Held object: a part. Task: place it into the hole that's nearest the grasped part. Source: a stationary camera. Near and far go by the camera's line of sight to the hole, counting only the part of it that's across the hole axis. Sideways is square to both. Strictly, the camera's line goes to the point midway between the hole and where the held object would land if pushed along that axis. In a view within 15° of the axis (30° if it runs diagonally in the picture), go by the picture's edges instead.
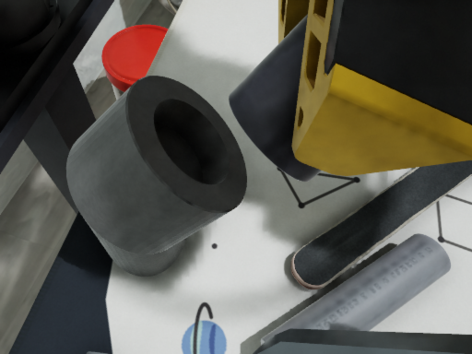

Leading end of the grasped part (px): (270, 136)
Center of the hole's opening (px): (194, 140)
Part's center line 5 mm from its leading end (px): (283, 125)
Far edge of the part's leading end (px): (280, 126)
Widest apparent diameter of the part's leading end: 117 px
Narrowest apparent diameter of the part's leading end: 32 px
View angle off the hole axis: 57°
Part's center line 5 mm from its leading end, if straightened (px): (284, 127)
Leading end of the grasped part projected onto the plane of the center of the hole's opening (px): (188, 193)
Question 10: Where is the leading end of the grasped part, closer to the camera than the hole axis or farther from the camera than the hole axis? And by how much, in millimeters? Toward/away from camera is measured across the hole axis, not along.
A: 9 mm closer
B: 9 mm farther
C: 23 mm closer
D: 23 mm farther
C
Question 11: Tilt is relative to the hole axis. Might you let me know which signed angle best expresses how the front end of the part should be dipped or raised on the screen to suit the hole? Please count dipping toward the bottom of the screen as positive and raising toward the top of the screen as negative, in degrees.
-7°
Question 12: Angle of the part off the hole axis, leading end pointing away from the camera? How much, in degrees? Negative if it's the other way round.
-9
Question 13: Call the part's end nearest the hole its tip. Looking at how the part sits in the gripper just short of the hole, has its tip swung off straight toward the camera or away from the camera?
Its tip has swung 9° toward the camera.
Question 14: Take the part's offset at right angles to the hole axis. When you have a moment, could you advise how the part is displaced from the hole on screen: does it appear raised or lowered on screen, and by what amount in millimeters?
Lowered, 14 mm
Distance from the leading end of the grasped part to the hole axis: 27 mm
